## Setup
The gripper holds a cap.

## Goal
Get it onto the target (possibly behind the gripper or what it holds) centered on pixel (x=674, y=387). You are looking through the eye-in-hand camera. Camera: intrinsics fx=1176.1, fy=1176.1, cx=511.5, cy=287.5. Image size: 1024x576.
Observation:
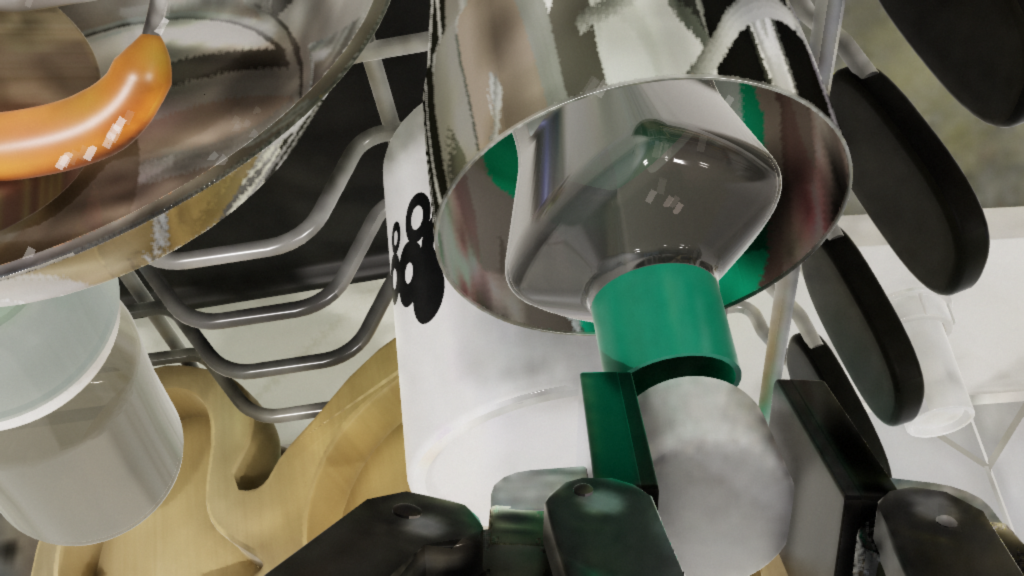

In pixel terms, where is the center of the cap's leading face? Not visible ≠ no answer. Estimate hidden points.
(689,447)
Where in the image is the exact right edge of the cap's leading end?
(768,429)
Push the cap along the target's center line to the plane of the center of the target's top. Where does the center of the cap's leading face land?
(677,392)
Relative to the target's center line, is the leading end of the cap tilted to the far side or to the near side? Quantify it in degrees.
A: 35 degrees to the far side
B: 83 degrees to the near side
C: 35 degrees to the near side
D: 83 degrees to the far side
A
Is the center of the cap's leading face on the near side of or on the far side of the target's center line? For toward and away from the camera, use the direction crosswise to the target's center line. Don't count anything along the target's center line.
Far side
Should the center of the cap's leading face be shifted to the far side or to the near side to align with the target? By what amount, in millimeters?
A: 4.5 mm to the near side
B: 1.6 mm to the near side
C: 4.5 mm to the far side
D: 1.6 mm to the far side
B
